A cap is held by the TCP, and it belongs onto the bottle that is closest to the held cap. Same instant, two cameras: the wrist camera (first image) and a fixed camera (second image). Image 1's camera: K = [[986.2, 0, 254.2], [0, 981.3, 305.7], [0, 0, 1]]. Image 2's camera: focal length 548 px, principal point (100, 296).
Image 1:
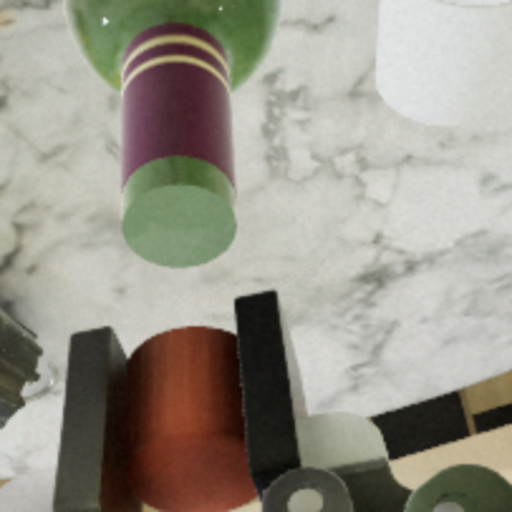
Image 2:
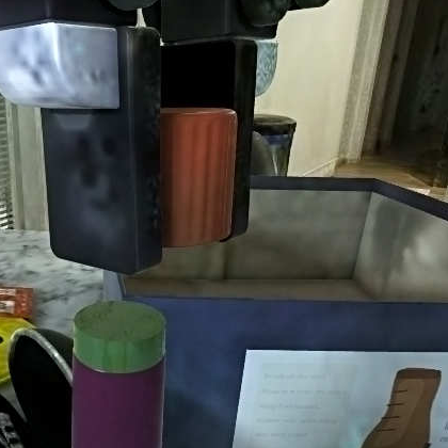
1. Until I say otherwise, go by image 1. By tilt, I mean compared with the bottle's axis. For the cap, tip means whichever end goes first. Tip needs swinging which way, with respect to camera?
Toward the camera.

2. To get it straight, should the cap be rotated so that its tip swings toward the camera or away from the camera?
Toward the camera

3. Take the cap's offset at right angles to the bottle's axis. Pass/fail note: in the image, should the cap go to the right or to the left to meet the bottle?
To the left

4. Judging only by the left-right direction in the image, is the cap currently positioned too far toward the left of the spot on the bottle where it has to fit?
No

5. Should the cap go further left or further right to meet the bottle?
left

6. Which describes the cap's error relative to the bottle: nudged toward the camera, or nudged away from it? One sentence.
It's nudged away from the camera.
